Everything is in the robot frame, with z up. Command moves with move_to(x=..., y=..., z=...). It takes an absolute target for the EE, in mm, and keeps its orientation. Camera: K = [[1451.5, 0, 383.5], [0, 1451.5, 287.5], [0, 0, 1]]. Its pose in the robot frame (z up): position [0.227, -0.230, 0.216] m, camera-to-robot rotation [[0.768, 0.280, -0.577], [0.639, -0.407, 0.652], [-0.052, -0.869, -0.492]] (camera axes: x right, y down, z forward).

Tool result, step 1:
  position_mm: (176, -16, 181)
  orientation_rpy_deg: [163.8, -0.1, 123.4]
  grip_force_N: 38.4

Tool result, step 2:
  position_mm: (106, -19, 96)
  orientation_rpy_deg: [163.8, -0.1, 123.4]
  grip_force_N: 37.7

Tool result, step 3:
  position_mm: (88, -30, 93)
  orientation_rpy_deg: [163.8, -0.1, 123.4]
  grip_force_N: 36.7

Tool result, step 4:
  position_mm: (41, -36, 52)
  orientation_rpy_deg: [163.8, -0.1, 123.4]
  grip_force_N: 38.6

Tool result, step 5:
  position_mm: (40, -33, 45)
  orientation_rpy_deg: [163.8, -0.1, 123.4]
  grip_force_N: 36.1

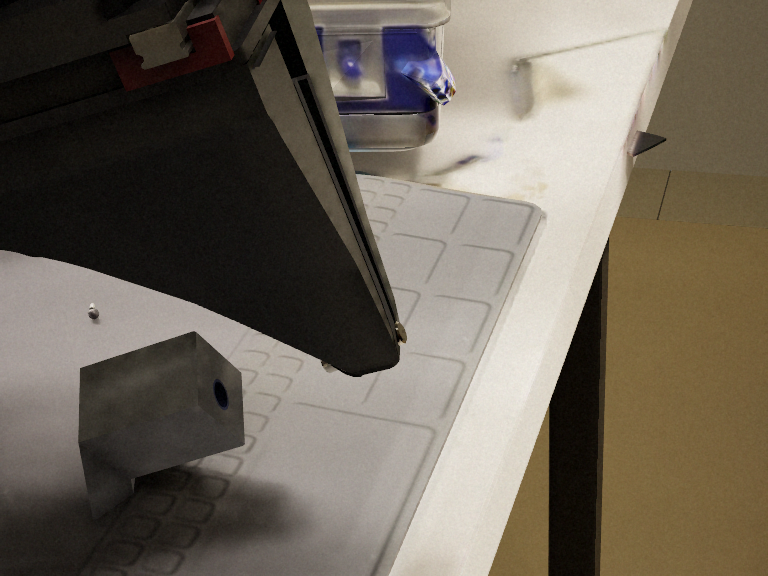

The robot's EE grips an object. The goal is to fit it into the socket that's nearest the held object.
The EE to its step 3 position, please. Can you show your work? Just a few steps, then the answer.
Now at (40, -33, 45)
Move by (48, 3, 48)
x: 40 + 48 = 88
y: -33 + 3 = -30
z: 45 + 48 = 93
Answer: move_to(x=88, y=-30, z=93)
